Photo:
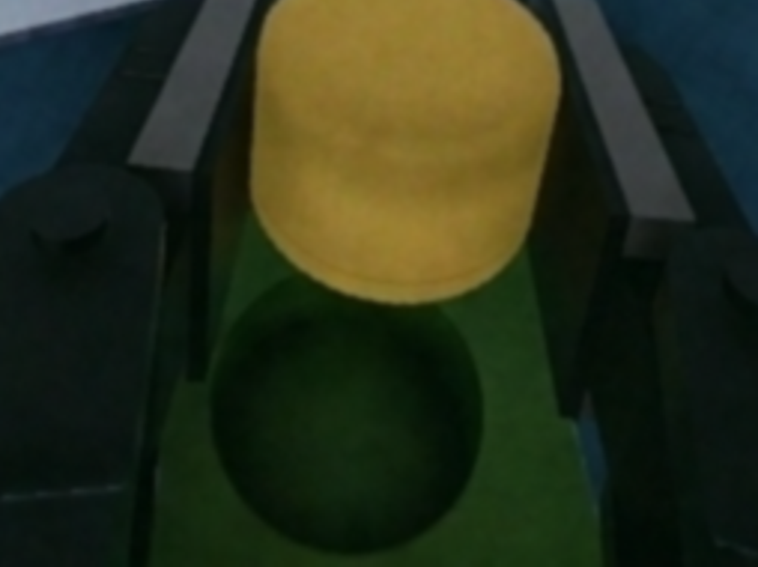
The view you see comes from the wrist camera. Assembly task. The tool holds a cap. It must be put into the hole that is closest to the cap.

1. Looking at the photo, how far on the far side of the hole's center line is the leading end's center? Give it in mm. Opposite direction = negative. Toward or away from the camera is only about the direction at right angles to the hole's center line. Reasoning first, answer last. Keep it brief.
Leading end at (391, 174), hole at (348, 388)
Gap along the axis ≈ 33.1 mm
Pushed straight in, it lands at (356, 362)
Its miss has a component of 27.5 px away from the camera
Scale that way ≈ 8.07 px/mm
Offset = 27.5 / 8.07 = 3.4 mm
So: 3.4
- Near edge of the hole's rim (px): (318, 550)
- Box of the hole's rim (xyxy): [209, 265, 483, 554]
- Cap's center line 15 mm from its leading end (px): (407, 66)
